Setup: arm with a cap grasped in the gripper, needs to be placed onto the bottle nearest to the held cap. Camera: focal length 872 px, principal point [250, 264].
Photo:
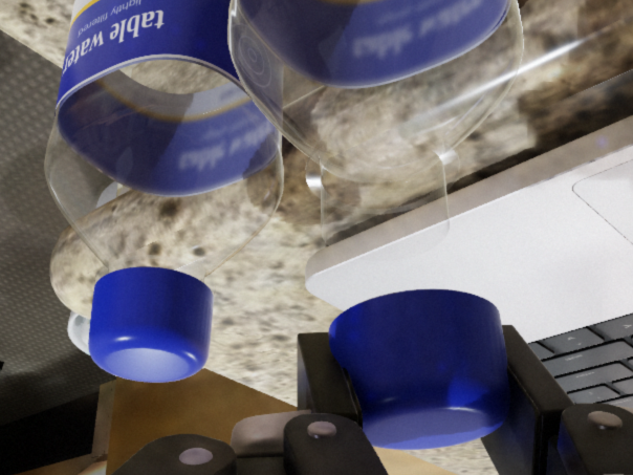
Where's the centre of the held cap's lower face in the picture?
[412, 325]

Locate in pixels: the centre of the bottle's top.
[384, 230]

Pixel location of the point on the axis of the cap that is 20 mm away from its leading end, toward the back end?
[426, 430]

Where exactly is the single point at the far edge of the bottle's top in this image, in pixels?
[387, 261]

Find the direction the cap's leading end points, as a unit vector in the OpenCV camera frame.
[-0.03, -0.88, 0.47]

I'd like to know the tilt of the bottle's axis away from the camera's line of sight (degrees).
59°

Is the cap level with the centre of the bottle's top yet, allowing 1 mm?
no

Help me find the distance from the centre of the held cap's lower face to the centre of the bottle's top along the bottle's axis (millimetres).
22.1 mm

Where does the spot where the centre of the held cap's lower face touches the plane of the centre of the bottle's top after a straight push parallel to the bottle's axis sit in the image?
[406, 223]

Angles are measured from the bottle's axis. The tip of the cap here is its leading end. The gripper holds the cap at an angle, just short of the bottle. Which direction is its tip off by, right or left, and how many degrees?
Left, 3 degrees

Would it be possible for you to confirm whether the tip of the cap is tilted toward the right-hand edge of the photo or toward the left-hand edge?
It is tilted toward the left-hand edge.

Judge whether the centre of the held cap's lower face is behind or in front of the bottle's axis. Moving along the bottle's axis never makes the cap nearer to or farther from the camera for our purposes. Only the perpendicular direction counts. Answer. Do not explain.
in front

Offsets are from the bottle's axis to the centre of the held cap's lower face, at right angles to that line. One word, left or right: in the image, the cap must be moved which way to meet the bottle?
left

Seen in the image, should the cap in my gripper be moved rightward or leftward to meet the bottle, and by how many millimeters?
Leftward, 4.2 mm

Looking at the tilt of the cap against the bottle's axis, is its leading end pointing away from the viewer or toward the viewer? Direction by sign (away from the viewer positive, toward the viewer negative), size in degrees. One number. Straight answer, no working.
-1
